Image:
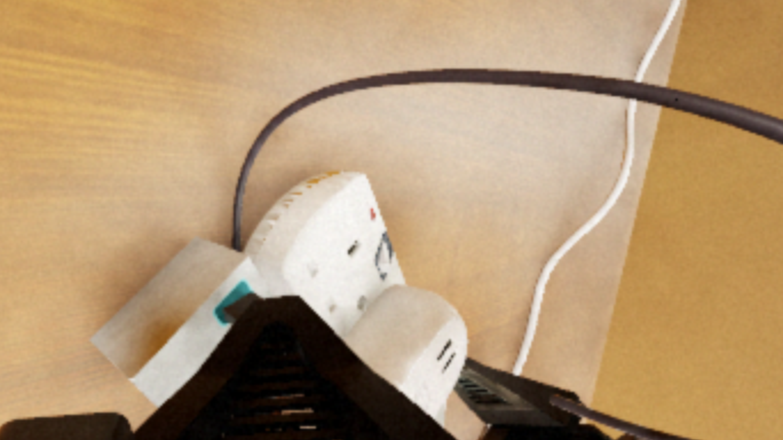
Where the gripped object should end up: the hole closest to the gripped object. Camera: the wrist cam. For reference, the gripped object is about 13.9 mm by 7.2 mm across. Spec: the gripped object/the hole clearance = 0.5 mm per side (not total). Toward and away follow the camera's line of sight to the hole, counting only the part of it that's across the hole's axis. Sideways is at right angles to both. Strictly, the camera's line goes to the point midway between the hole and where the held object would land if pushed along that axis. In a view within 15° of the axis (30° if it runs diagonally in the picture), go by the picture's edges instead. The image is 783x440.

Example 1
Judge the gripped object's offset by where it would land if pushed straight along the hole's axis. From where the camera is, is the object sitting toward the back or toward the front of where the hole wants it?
front

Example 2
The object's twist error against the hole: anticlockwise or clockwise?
The twist error is clockwise.

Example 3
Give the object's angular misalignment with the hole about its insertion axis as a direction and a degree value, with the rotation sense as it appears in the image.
clockwise 16 deg
